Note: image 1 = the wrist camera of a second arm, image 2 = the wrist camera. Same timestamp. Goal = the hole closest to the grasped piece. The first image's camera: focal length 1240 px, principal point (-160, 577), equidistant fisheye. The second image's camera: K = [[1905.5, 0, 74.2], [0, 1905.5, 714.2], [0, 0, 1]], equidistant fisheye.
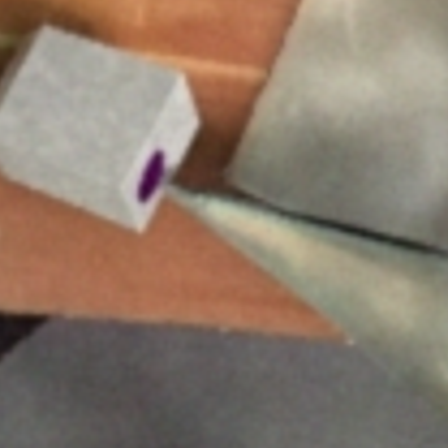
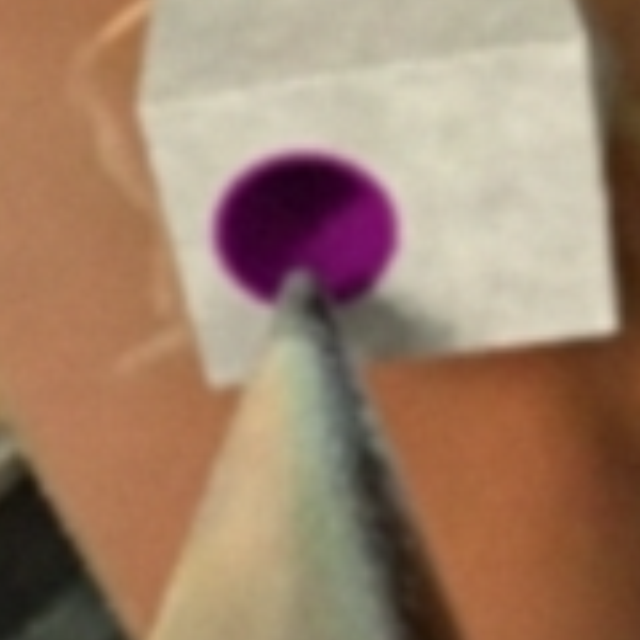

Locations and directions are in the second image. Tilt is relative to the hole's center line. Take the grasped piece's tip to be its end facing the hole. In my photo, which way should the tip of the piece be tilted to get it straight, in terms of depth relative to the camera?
Away from the camera
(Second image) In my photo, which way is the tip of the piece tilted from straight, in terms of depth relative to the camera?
Toward the camera
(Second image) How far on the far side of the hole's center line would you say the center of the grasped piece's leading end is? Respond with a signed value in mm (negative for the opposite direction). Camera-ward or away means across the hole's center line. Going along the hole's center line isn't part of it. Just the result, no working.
3
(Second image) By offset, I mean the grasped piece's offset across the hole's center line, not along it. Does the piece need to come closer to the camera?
Yes.
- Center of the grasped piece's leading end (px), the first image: (162, 186)
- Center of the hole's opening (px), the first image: (151, 176)
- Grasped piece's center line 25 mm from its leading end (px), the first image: (231, 217)
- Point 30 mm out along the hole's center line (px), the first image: (234, 210)
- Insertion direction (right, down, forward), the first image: [-0.79, -0.47, 0.41]
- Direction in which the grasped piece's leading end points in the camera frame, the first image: [-0.82, -0.48, 0.32]
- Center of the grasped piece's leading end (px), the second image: (303, 274)
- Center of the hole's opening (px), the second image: (305, 233)
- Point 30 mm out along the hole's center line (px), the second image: (307, 393)
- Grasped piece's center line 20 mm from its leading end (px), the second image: (306, 396)
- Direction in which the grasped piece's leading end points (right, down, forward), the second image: [0.07, -0.76, 0.65]
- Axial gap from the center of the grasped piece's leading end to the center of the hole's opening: 4 mm
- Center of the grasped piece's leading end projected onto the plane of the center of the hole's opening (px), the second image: (302, 254)
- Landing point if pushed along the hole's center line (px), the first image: (151, 181)
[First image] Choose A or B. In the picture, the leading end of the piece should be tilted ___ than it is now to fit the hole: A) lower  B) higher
A
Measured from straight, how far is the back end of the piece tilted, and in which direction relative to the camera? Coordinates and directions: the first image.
5°, away from the camera
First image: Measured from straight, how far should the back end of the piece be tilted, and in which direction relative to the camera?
5°, toward the camera
